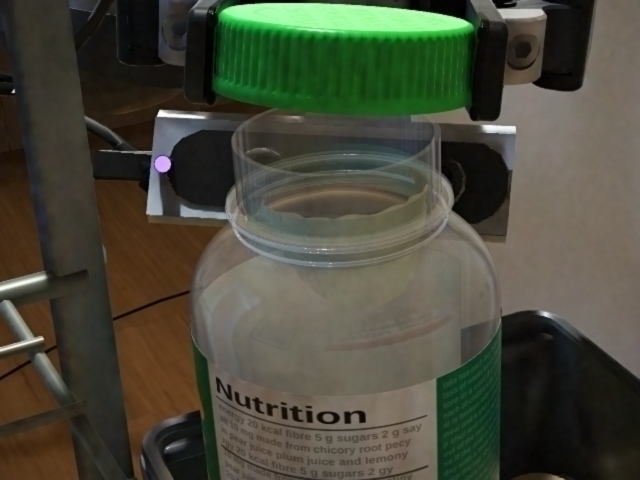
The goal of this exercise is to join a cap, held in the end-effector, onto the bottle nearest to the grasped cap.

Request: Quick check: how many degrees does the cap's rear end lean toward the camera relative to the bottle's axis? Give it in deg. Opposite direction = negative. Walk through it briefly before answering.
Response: If it were straight, the cap would be seen about 70° from end-on
It's seen about 81° from end-on
Its rear end leans 81 - 70 = 11° away from the camera, so its bottom points toward the camera
Answer: -11
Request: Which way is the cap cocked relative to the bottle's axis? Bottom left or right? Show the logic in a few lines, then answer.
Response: Bottom at [341, 91]
10 mm back along its center line: [344, 46]
If it were straight, that would be at [339, 48]
The difference has a component of 4.4 px right
At about 4.47 px/mm, that's 4.4 / 4.47 = 1.0 mm
Its rear end leans asin(1.0 / 10) = 6° that way, so its bottom points left
Answer: left
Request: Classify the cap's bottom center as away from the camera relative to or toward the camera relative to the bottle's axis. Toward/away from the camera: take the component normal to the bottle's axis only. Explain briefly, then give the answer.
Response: Bottom at [341, 91], bottle at [335, 133]
Gap along the axis ≈ 13.9 mm
Pushed straight on, it lands at [344, 147]
Its miss has a component of 15.1 px toward the camera
Scale that way ≈ 1.63 px/mm
Offset = 15.1 / 1.63 = 9.3 mm
Answer: toward
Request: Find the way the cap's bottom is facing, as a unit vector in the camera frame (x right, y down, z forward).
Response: [-0.05, 0.96, 0.28]
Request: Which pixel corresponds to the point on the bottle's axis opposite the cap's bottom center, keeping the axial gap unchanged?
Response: [332, 77]
